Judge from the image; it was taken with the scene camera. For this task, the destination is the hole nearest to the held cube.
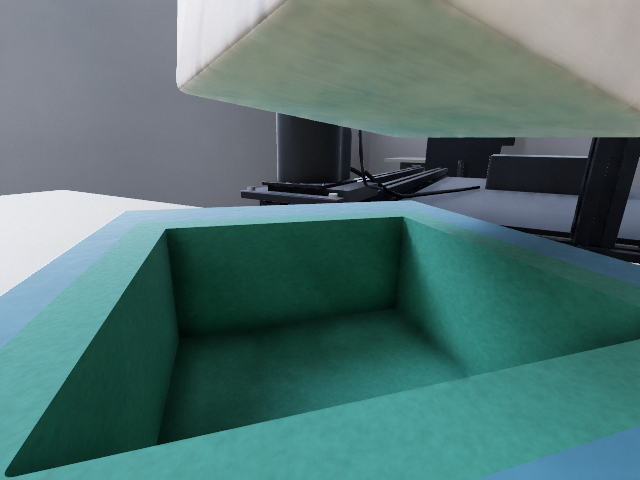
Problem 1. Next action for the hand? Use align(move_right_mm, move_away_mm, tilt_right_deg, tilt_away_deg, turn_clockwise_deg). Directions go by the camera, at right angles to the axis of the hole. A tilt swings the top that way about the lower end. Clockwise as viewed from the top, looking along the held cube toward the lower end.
align(-10.4, -11.7, -6, -4, 14)
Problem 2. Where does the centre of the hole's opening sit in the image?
[336, 260]
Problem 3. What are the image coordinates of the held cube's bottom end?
[389, 112]
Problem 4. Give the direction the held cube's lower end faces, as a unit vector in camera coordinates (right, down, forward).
[-0.12, 0.97, 0.23]
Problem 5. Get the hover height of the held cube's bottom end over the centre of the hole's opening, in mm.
32.3 mm
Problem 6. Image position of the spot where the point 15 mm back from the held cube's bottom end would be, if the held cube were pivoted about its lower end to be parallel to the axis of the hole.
[395, 37]
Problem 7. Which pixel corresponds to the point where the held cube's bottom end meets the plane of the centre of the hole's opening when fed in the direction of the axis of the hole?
[380, 247]
